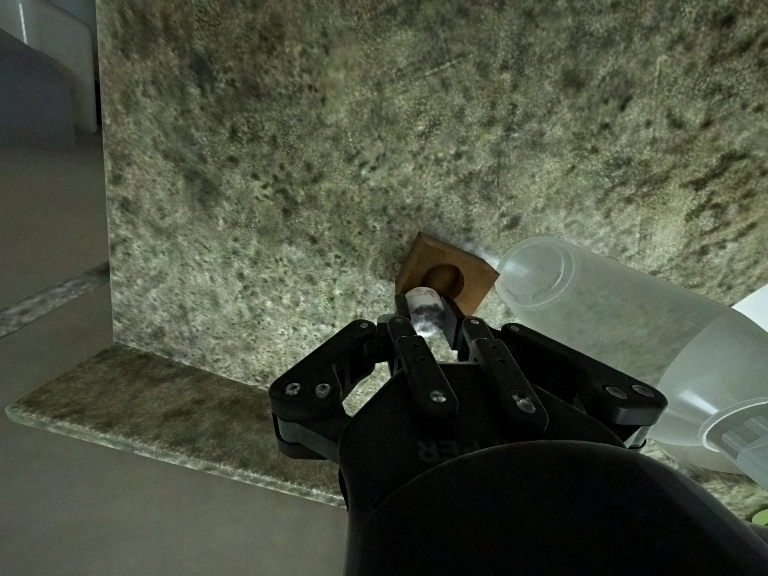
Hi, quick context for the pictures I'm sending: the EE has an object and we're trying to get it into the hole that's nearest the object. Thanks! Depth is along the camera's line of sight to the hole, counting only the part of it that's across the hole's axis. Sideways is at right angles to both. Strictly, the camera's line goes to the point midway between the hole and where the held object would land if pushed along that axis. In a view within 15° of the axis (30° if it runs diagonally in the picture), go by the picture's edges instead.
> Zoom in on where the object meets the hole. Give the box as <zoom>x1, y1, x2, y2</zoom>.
<zoom>360, 200, 520, 360</zoom>
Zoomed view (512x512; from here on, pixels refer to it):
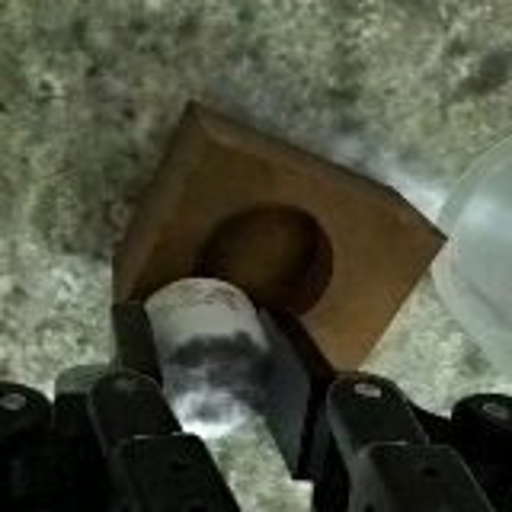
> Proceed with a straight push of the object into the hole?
No. Tilt the object's rear end 5° towards the camera, pivoting on its leading end. Shift the object 19 mm right and 8 mm towards the camera. Then guide it straight in.
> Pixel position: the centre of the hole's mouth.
(263, 268)
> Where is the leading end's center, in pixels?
(195, 332)
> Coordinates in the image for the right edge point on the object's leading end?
(255, 312)
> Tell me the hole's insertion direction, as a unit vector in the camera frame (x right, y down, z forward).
[0.03, -0.43, 0.90]
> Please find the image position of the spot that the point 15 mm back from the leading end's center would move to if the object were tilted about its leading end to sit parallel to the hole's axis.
(203, 366)
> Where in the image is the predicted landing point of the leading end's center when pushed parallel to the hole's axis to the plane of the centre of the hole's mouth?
(193, 324)
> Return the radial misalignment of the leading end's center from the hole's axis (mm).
21
